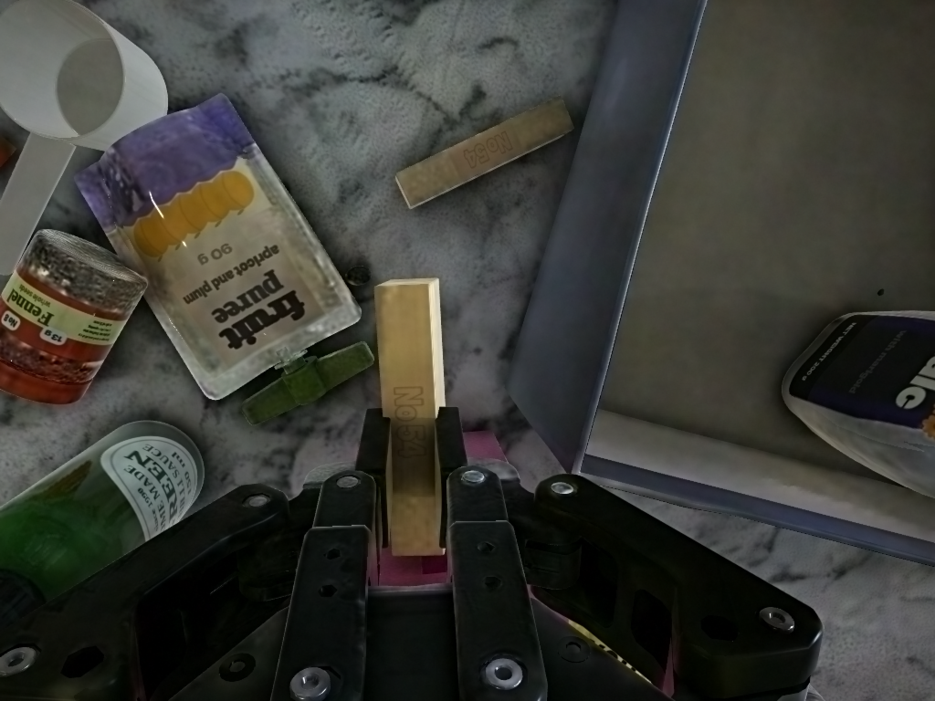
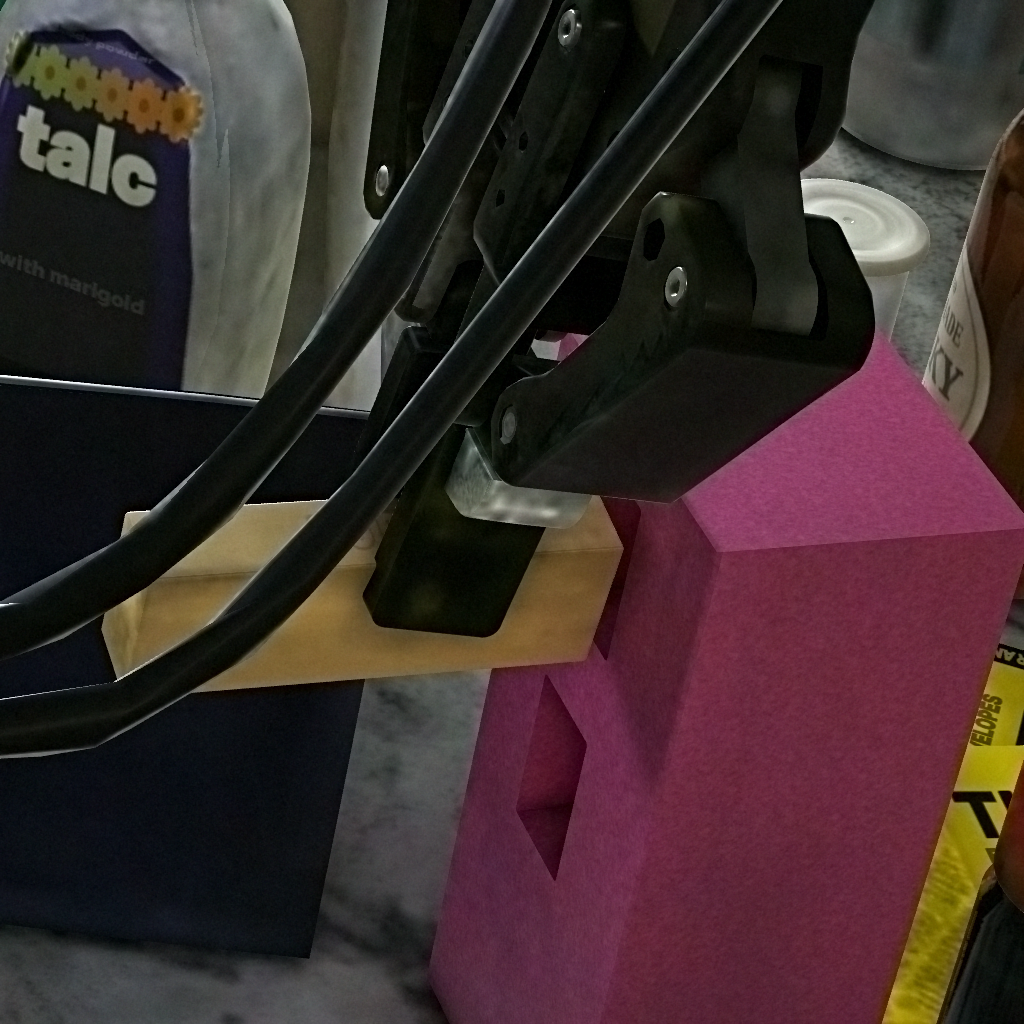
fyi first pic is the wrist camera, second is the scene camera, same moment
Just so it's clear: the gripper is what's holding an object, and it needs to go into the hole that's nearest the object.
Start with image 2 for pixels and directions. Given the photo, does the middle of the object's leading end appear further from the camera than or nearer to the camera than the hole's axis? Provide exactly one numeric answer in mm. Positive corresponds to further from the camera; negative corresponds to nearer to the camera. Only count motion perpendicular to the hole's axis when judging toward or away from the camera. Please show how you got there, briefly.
Image 2: leading end at (590, 572), hole at (601, 552)
Image 1: leading end at (423, 536), hole at (451, 547)
Let g be the gap along the axis, d the offset away from image 2's camera, and s the offset downward in image 2
s ≈ 3.1 mm
In image 2 it looks 2.0 mm out along the axis: 0.92 g + 0.4 d = 2.0
In image 1 it looks -8.0 mm across the axis (right is positive): 0.76 d - 0.65 s = -8.0
Solving: g = 5.6 mm, d = -7.9 mm
Answer: -7.9

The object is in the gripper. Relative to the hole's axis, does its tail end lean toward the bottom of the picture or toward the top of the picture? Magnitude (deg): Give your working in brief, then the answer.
Leading end at (590, 572)
50 mm back along its center line: (286, 594)
If it were straight, that would be at (287, 596)
The difference has a component of 2.6 px toward the top of the picture
At about 6.64 px/mm, that's 2.6 / 6.64 = 0.4 mm
Its tail end leans asin(0.4 / 50) = 0° that way
Answer: 0 degrees

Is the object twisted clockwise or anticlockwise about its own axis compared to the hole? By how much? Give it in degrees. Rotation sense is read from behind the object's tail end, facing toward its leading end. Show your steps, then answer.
Across its leading end, its midline runs from (575, 539) to (605, 606)
Matched to the hole, that would run from (574, 545) to (607, 600)
So it's rolled about 9° clockwise
Answer: 9 degrees clockwise

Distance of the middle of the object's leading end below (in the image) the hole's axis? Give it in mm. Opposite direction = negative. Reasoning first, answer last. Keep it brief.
Leading end at (590, 572), hole at (601, 552)
Gap along the axis ≈ 5.6 mm
Pushed straight in, it lands at (623, 570)
Its miss has a component of 19.4 px toward the bottom of the picture
Scale that way ≈ 6.35 px/mm
Offset = 19.4 / 6.35 = 3.1 mm
Answer: 3.1

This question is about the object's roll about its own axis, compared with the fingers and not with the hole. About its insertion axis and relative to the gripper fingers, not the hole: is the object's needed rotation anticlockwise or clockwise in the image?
anticlockwise

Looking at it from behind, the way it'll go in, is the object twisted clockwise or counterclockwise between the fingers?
clockwise

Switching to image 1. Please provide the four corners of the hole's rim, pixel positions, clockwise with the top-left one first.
(418, 529), (476, 523), (488, 567), (421, 574)

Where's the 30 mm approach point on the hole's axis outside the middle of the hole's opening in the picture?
(445, 452)

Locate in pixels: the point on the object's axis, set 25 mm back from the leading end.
(418, 455)

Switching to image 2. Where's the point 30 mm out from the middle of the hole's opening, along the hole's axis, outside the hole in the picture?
(425, 565)

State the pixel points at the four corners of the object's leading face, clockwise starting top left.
(594, 481), (625, 548), (586, 662), (557, 595)

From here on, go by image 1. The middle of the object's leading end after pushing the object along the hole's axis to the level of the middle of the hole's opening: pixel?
(424, 553)
